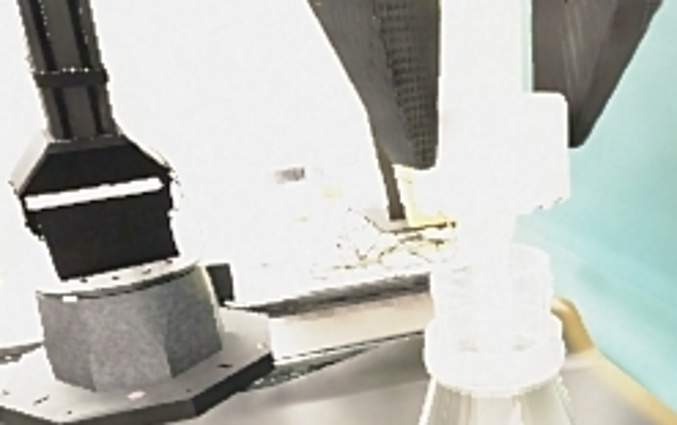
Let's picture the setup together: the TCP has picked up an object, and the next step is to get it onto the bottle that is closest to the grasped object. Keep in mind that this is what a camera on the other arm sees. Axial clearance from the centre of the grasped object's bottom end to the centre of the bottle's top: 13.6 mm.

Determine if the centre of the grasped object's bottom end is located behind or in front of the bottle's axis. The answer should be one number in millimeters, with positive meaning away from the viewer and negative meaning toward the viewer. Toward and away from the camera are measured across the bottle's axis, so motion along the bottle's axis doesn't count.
-4.5
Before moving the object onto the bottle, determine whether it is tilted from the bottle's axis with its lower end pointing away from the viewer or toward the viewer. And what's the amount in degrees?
1° toward
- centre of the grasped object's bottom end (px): [491, 199]
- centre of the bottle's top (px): [490, 259]
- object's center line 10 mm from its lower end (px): [488, 147]
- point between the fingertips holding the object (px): [501, 158]
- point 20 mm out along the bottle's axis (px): [486, 163]
